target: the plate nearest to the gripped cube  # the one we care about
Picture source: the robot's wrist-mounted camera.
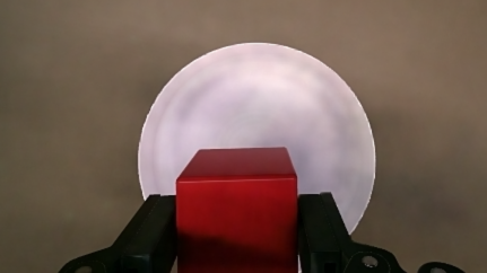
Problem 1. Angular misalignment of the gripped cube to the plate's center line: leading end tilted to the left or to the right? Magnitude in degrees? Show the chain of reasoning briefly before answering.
Leading end at (243, 192)
30 mm back along its center line: (240, 216)
If it were straight, that would be at (237, 216)
The difference has a component of 3.4 px to the right
At about 2.18 px/mm, that's 3.4 / 2.18 = 1.6 mm
Its tail end leans asin(1.6 / 30) = 3° that way, so its leading end points to the left
Answer: 3 degrees left
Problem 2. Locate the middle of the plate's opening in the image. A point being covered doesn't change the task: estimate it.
(255, 159)
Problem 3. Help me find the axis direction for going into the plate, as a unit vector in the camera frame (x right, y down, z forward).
[0.00, 0.01, 1.00]
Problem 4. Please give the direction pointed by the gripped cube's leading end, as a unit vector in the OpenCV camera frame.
[-0.05, 0.00, 1.00]
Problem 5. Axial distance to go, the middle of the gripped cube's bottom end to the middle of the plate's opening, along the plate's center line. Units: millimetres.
Unclear when looking along the axis: about 67 to 95 mm. A side view would settle it.
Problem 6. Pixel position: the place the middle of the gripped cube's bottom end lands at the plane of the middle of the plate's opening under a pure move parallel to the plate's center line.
(252, 156)
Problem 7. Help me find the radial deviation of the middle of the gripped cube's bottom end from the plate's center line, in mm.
3.6
